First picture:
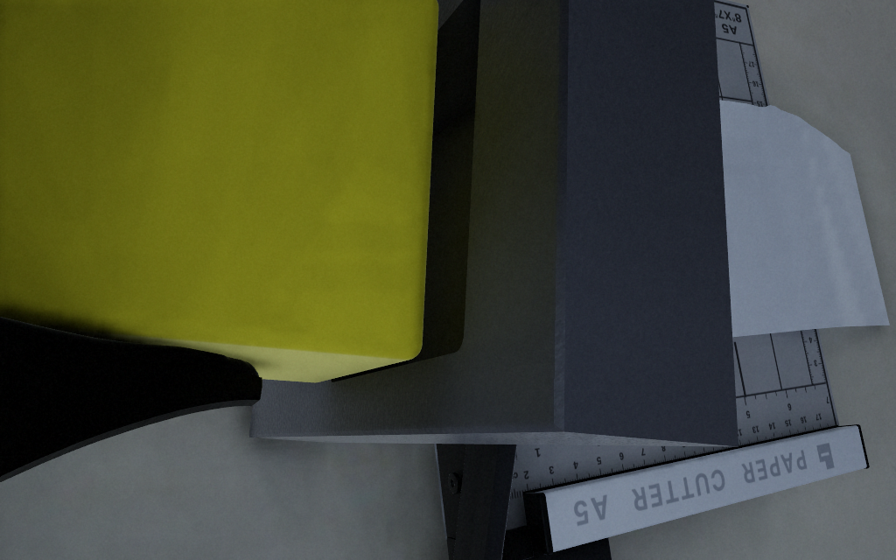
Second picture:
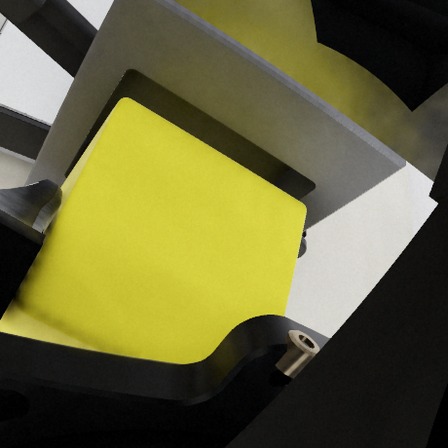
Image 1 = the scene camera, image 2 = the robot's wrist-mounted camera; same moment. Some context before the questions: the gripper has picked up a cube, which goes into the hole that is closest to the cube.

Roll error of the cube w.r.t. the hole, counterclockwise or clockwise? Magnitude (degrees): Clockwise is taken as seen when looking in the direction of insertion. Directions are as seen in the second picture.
Clockwise, 1 degree
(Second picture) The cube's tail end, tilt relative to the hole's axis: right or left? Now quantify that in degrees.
Right, 1 degree
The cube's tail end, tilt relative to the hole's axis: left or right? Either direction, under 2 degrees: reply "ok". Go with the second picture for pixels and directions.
ok
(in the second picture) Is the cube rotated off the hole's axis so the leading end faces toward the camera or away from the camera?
Toward
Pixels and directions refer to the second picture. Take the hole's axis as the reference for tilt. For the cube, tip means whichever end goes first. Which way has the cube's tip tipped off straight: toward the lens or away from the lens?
Toward the lens, by 3°.
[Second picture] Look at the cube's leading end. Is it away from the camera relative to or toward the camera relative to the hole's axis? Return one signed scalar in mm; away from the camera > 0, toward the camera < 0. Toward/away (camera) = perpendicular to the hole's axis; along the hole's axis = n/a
3.5
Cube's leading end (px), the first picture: x=374, y=218
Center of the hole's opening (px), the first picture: x=394, y=210
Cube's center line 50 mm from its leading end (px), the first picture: x=86, y=168
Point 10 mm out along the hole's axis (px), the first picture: x=344, y=199
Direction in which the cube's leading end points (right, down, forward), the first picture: [0.91, 0.13, 0.39]
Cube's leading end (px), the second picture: x=172, y=194
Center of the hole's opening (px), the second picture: x=177, y=181
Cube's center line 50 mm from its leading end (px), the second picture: x=115, y=341
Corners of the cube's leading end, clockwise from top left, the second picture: x=125, y=91, x=310, y=204, x=204, y=264, x=62, y=185
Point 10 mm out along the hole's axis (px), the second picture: x=166, y=206
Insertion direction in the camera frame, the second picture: [0.31, -0.72, 0.63]
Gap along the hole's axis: 2.8 mm
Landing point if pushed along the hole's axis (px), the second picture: x=175, y=187
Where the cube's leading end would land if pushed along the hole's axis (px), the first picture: x=387, y=221
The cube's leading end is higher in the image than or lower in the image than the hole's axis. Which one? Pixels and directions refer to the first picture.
Lower
